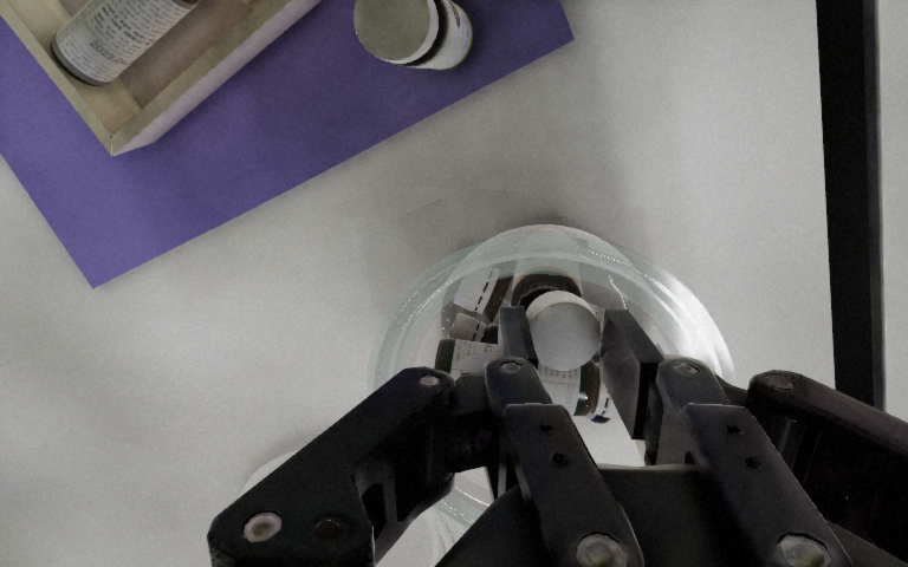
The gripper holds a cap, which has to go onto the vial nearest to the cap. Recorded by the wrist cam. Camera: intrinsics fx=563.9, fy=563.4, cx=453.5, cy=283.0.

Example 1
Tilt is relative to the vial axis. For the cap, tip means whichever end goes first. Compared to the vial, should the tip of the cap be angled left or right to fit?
Right.
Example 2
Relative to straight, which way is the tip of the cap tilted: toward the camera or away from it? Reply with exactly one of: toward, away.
away
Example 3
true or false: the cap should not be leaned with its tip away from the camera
true
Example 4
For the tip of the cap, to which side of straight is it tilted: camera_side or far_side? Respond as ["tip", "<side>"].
["tip", "far_side"]
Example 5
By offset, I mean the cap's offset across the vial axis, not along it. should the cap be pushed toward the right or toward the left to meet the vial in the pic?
toward the left
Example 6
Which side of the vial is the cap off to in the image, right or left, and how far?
Right, 3.4 mm
